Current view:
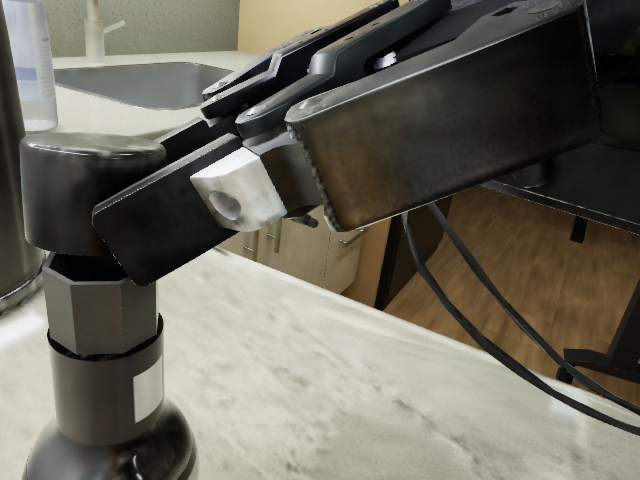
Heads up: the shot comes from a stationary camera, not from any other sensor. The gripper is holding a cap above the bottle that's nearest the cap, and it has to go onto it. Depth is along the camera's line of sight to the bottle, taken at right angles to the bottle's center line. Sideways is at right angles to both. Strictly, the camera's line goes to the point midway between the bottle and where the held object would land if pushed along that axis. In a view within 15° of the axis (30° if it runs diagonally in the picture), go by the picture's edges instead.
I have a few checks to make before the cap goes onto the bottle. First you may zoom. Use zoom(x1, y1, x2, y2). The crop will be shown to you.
zoom(0, 150, 200, 350)
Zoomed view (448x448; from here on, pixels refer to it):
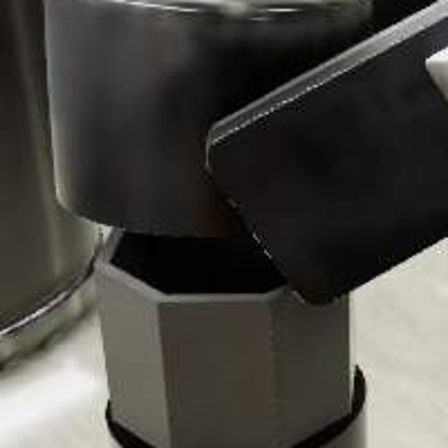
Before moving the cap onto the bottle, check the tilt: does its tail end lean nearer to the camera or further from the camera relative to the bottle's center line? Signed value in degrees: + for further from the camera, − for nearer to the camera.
8
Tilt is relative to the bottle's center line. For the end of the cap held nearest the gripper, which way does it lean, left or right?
right
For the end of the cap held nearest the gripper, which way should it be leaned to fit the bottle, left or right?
left
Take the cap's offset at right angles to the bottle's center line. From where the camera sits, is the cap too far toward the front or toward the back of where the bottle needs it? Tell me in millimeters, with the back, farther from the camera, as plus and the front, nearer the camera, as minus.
+3.6 mm
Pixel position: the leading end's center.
[222, 190]
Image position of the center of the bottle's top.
[231, 242]
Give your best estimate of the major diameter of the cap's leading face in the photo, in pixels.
316
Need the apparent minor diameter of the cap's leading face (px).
89
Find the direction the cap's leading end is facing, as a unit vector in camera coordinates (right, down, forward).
[-0.11, 0.95, 0.30]
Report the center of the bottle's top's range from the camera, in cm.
14.6 cm
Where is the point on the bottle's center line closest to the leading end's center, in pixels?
[229, 204]
